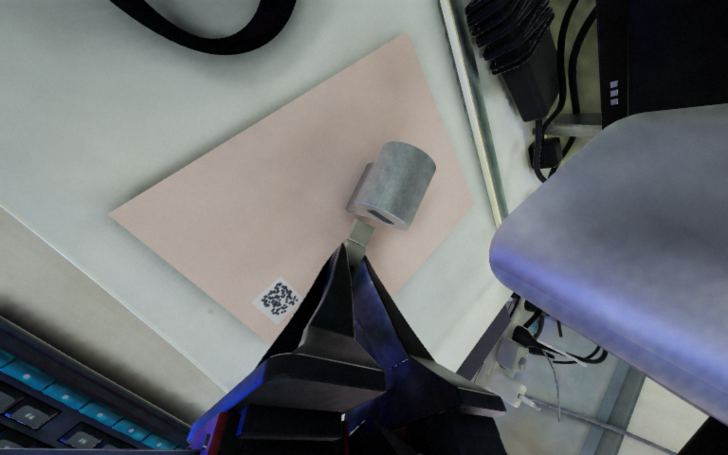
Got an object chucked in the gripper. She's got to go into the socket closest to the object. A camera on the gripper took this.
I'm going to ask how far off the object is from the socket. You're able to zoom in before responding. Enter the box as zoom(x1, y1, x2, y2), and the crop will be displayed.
zoom(320, 180, 420, 280)
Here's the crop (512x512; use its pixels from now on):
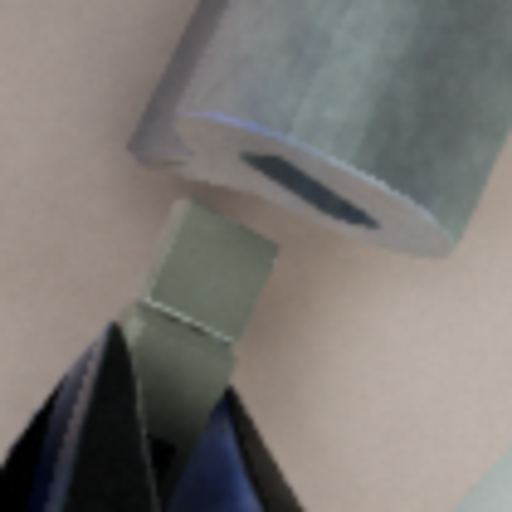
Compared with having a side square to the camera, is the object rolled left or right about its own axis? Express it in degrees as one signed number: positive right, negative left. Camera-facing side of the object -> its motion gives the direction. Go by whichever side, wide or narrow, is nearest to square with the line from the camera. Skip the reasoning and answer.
19.3
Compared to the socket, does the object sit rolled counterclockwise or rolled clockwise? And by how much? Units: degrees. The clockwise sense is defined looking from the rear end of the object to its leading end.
12.0 degrees counterclockwise
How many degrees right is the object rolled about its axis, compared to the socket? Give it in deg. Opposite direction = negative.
-12.0
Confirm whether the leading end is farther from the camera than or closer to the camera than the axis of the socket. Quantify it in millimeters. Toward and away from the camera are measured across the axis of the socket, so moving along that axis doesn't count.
Can't tell exactly from this view: probably between 3.0 mm closer and 9.0 mm farther. I'd look again from closer, or from another side.
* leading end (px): (229, 221)
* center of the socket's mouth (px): (310, 191)
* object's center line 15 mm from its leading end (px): (171, 348)
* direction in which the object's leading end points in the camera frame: [0.41, -0.90, 0.14]
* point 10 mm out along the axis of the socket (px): (271, 273)
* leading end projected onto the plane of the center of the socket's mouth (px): (257, 165)
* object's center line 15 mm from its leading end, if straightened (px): (168, 347)
